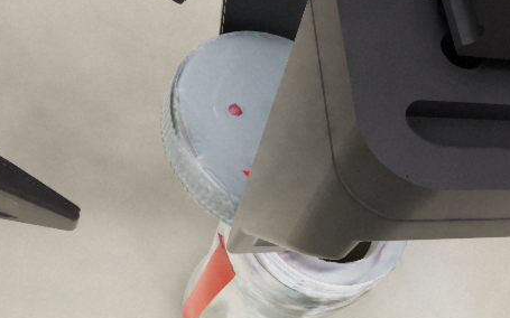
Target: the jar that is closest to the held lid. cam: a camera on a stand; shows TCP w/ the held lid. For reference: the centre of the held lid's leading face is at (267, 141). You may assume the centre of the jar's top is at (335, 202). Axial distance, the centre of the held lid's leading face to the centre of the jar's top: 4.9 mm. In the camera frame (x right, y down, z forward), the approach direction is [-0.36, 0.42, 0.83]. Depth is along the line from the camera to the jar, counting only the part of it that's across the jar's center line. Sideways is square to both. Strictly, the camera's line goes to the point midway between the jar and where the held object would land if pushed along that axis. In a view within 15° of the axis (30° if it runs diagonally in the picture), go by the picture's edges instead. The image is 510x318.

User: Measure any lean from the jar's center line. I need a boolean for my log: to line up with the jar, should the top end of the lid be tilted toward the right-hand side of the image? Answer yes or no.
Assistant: no
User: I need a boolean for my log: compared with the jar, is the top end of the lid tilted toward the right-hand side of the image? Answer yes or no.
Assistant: yes
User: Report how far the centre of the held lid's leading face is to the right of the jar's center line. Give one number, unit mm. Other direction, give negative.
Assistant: -23
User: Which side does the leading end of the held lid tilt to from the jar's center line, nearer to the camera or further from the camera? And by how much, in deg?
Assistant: nearer, 4.5 deg
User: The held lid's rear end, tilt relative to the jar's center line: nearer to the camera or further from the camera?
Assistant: further
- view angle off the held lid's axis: 38.6 deg
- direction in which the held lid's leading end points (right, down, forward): [-0.47, 0.41, 0.78]
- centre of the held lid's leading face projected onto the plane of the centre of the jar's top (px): (262, 151)
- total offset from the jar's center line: 23 mm
